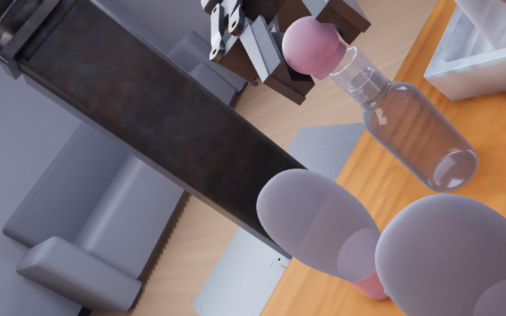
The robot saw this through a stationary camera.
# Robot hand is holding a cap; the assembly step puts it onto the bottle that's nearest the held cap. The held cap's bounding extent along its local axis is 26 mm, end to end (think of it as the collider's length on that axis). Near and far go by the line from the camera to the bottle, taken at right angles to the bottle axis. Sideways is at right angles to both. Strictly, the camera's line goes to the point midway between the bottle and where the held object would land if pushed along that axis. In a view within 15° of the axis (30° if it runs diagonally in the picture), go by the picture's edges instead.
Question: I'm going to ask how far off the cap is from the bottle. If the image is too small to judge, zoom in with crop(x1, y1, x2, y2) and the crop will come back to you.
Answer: crop(270, 10, 390, 130)
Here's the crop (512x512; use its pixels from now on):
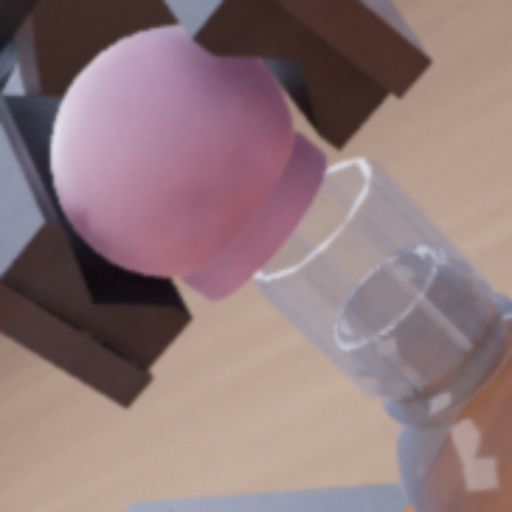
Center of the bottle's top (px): x=310, y=219
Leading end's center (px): x=265, y=227
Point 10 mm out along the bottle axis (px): x=248, y=158
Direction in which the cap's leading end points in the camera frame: [0.80, 0.54, 0.25]
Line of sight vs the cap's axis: 74 degrees
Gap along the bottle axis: 5 mm
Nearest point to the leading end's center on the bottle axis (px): x=280, y=190
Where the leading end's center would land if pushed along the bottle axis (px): x=296, y=257
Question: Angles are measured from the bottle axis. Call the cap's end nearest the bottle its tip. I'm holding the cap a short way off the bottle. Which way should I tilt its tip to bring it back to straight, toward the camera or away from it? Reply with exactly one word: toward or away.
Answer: away
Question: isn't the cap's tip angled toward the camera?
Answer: yes
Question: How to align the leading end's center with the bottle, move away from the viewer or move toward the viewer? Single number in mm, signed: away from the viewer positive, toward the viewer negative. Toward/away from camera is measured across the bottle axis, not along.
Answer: 5
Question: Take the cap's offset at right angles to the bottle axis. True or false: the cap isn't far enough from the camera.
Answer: True
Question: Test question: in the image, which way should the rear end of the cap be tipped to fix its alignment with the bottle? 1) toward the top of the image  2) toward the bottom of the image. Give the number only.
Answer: 1
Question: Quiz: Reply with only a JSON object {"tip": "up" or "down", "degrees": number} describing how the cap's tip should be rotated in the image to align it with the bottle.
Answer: {"tip": "down", "degrees": 6}
